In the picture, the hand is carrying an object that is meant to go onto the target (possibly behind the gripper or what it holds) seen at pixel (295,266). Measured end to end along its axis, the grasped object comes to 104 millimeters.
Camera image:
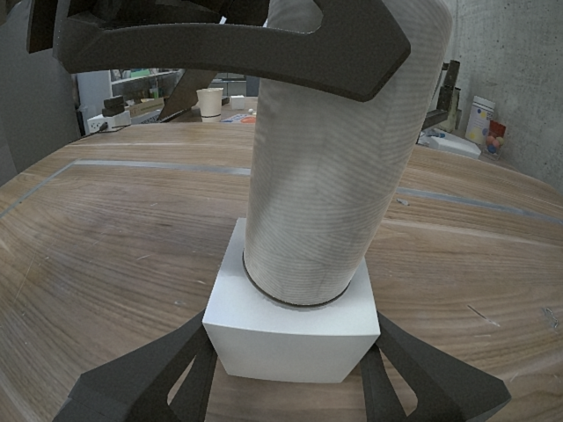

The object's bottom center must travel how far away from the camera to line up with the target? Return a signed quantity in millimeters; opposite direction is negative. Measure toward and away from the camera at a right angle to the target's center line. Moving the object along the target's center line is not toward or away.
-1

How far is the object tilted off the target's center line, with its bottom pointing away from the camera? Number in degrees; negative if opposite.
1

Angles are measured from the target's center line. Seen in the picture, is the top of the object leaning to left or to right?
right

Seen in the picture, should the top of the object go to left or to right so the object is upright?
left

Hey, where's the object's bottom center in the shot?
(298, 260)

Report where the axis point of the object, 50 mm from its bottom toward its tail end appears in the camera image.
(329, 151)

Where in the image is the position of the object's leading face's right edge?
(351, 269)

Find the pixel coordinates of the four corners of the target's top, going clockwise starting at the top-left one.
(237, 216), (357, 225), (381, 334), (200, 322)

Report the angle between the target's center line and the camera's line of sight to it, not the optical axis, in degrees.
43°

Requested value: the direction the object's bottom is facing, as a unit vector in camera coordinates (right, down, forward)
[-0.15, 0.80, 0.59]

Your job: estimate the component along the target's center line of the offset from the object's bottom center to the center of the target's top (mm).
3 mm

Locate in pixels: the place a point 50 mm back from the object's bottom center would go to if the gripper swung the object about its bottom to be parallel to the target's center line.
(309, 146)

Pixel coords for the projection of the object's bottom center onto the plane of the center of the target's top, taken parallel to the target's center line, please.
(298, 265)

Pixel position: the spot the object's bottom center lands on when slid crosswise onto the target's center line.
(296, 261)
